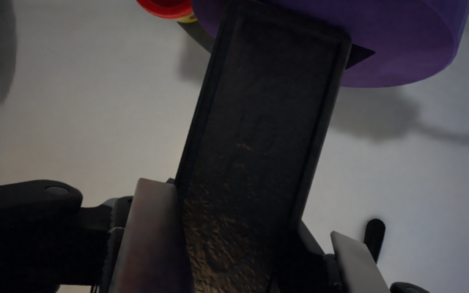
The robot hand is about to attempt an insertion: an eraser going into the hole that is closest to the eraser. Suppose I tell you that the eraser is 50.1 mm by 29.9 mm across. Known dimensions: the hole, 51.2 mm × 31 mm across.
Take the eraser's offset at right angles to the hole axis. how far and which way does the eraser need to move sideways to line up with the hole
12.1 mm right
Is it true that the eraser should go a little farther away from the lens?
Yes
